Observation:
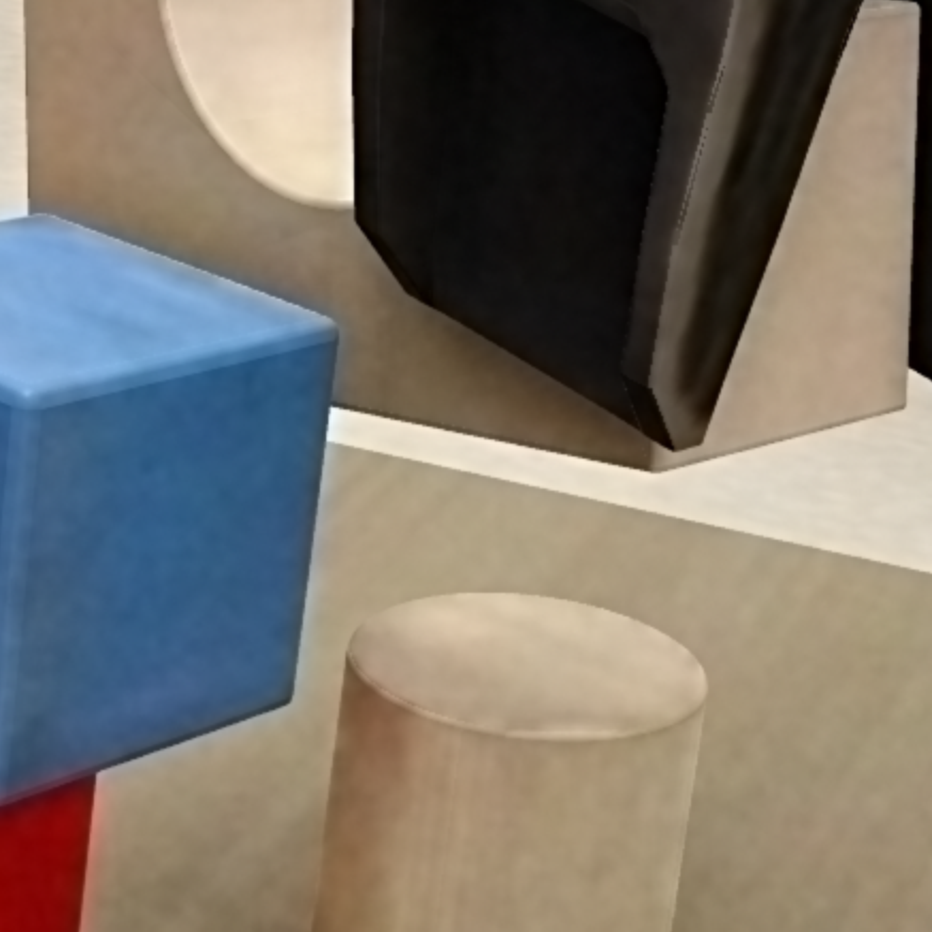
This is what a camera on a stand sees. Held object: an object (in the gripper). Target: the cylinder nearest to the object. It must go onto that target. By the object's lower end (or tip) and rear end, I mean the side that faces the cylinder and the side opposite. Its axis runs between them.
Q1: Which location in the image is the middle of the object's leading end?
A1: (456, 376)
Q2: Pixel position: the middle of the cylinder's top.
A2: (528, 659)
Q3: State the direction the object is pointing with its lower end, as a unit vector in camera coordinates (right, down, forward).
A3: [-0.02, 0.95, 0.30]
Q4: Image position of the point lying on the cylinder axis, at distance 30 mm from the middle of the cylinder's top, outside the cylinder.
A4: (581, 305)
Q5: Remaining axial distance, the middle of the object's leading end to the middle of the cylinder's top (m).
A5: 0.0282 m
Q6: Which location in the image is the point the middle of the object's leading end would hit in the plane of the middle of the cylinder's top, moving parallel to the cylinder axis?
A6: (408, 722)
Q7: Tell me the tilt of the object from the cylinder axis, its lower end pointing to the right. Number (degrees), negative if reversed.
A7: 7.5
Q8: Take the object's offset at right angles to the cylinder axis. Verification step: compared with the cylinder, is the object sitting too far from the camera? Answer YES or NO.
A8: NO
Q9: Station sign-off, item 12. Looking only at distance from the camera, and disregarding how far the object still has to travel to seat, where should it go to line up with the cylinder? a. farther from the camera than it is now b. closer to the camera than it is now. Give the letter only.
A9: a
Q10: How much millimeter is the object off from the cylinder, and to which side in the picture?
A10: 8.6 mm to the left
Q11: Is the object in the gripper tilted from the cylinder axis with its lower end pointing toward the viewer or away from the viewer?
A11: toward
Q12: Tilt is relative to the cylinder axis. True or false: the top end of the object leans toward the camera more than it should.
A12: False
